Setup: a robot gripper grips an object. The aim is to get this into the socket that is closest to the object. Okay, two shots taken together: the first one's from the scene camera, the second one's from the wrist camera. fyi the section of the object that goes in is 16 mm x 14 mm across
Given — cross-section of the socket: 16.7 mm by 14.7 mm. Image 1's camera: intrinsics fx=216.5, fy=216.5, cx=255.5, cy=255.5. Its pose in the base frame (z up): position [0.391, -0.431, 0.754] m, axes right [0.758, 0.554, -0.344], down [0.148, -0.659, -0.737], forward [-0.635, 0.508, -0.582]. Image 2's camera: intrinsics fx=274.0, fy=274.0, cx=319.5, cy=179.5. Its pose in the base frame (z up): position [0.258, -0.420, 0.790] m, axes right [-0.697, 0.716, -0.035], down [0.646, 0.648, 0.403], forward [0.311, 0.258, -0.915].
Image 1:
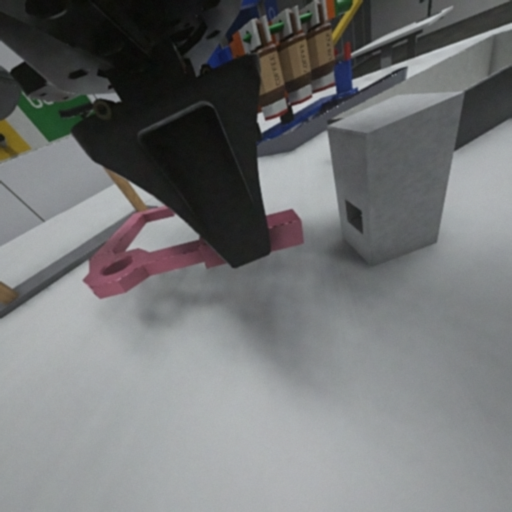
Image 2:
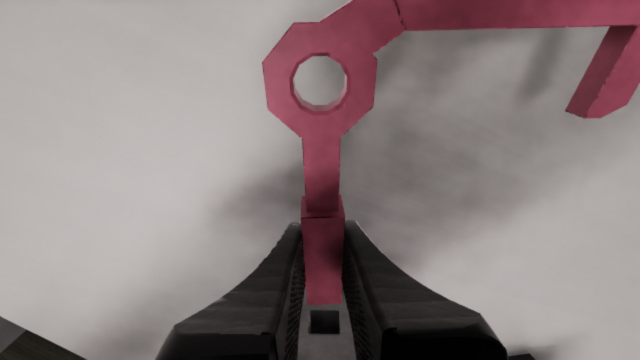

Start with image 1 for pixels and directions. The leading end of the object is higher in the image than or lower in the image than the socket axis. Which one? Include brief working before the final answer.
Leading end at [298, 225], socket at [353, 216]
Gap along the axis ≈ 29.7 mm
Pushed straight in, it lands at [352, 203]
Its miss has a component of 12.4 px toward the top of the picture
Scale that way ≈ 1.89 px/mm
Offset = 12.4 / 1.89 = 6.6 mm
=> Higher
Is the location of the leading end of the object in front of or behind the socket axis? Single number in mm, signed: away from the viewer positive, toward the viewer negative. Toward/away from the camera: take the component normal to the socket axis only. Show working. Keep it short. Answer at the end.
Image 1: leading end at [298, 225], socket at [353, 216]
Image 2: leading end at [323, 291], socket at [324, 321]
Let g be the gap along the axis, d the offset away from image 1's camera, and s the offset downward in image 1
s ≈ -6.6 mm
In image 1 it looks 26.2 mm out along the axis: 0.93 g + 0.37 d + 0.01 s = 26.2
In image 2 it looks 0.3 mm across the axis (right is positive): 0.85 d - 0.52 s = 0.3
Solving: g = 29.7 mm, d = -3.7 mm
=> -3.7
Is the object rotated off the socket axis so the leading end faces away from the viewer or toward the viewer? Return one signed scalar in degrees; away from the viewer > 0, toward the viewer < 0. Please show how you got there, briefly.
Leading end at [298, 225]
50 mm back along its center line: [206, 249]
If it were straight, that would be at [212, 260]
The difference has a component of 1.9 px toward the viewer
At about 0.52 px/mm, that's 1.9 / 0.52 = 3.7 mm
Its tail end leans asin(3.7 / 50) = 4° that way, so its leading end points away from the viewer
=> +4
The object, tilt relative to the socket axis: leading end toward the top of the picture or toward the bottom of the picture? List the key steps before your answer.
Leading end at [298, 225]
50 mm back along its center line: [206, 249]
If it were straight, that would be at [212, 260]
The difference has a component of 12.0 px toward the top of the picture
At about 1.86 px/mm, that's 12.0 / 1.86 = 6.5 mm
Its tail end leans asin(6.5 / 50) = 7° that way, so its leading end points toward the bottom of the picture
=> Down
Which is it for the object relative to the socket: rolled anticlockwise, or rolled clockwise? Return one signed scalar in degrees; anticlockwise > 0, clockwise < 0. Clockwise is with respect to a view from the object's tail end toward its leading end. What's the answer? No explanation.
+3
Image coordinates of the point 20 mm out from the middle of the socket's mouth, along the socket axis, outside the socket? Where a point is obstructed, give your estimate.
[318, 230]
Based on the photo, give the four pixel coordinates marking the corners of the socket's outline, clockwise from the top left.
[344, 198], [361, 210], [363, 235], [347, 221]
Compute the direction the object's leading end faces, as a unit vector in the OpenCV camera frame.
[0.97, -0.25, 0.00]
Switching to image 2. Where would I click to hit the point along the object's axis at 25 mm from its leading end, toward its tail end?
[323, 255]
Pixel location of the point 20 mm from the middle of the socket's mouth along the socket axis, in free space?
[323, 294]
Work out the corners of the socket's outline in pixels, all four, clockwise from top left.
[309, 310], [339, 310], [339, 334], [307, 333]
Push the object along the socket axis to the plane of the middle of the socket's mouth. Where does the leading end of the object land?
[325, 334]
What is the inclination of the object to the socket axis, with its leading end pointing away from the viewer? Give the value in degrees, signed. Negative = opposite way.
+9
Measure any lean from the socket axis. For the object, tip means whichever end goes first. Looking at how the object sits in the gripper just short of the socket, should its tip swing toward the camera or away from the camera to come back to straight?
Its tip should swing 9° toward the camera.
